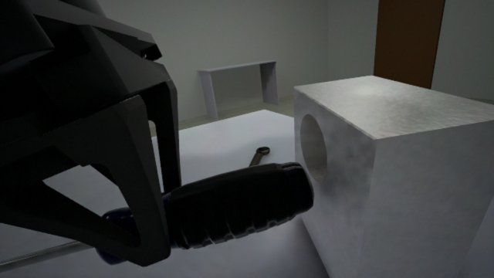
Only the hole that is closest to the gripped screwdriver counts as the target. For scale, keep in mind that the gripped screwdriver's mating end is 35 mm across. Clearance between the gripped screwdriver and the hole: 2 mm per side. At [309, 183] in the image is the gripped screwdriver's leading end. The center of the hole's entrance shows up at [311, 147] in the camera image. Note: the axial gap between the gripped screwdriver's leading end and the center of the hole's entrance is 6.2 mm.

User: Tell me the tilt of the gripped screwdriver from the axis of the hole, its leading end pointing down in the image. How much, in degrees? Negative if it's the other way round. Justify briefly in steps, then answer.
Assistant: Leading end at [309, 183]
50 mm back along its center line: [221, 206]
If it were straight, that would be at [219, 198]
The difference has a component of 9.2 px down in the image
At about 1.9 px/mm, that's 9.2 / 1.9 = 4.8 mm
Its back end leans asin(4.8 / 50) = 6° that way, so its leading end points up in the image
Answer: -6

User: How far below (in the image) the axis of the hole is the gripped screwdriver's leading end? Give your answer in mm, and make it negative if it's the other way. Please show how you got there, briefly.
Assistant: Leading end at [309, 183], hole at [311, 147]
Gap along the axis ≈ 6.2 mm
Pushed straight in, it lands at [319, 181]
Its miss has a component of 34.2 px down in the image
Scale that way ≈ 1.8 px/mm
Offset = 34.2 / 1.8 = 19.0 mm
Answer: 19.0

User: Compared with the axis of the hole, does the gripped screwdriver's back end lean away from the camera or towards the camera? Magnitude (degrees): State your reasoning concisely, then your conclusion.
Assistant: If it were straight, the gripped screwdriver would be seen about 73° from end-on
It's seen about 78° from end-on
Its back end leans 78 - 73 = 5° away from the camera, so its leading end points towards the camera
Answer: away, 5 degrees

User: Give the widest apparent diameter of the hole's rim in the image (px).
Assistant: 69 px

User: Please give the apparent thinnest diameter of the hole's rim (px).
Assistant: 24 px

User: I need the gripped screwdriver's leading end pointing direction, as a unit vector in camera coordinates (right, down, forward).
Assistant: [0.97, -0.26, 0.01]

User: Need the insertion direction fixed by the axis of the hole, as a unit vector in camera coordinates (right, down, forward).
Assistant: [0.99, -0.15, 0.07]

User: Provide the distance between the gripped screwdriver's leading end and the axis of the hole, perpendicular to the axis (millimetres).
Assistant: 19.1 mm
